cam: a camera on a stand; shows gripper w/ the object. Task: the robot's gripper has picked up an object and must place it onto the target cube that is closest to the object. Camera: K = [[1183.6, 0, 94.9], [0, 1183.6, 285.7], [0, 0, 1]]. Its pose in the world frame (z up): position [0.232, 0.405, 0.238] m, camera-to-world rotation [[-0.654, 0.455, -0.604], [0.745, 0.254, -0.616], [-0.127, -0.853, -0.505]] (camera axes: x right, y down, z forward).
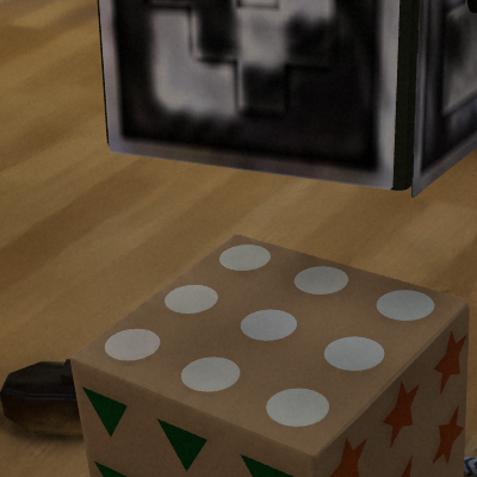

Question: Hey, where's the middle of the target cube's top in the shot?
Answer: (268, 322)
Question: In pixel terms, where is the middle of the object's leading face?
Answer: (321, 132)
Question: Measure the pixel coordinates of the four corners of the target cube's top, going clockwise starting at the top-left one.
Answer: (68, 350), (234, 229), (469, 294), (315, 447)
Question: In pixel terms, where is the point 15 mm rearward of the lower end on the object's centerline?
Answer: (321, 49)
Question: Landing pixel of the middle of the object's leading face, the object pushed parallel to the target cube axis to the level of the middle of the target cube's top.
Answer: (326, 305)
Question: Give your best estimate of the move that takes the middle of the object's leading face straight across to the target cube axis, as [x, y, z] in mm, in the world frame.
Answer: [10.7, -6.2, 0.0]
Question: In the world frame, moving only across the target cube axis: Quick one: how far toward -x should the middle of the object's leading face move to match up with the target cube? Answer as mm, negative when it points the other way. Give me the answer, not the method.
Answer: -10.7
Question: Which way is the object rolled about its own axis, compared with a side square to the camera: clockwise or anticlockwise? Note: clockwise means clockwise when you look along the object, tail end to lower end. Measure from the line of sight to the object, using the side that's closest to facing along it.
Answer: Clockwise
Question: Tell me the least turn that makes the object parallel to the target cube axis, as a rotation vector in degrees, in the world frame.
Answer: [-2, 7, 0]
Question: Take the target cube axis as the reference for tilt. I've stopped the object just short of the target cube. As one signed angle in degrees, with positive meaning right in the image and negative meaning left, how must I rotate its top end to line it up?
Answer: -2°
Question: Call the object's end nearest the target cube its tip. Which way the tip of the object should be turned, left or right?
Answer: It should be turned to the right.
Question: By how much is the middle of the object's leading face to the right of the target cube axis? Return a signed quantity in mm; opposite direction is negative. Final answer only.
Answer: 11.1
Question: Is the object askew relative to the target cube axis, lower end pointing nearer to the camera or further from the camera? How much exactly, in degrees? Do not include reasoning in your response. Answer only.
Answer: 7° nearer
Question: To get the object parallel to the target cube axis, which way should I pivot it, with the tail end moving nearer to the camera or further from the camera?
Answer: Nearer
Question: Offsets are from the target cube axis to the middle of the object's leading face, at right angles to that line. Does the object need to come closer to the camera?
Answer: Yes.
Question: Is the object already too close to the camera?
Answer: No
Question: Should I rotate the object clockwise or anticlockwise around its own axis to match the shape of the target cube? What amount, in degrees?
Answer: 6° clockwise
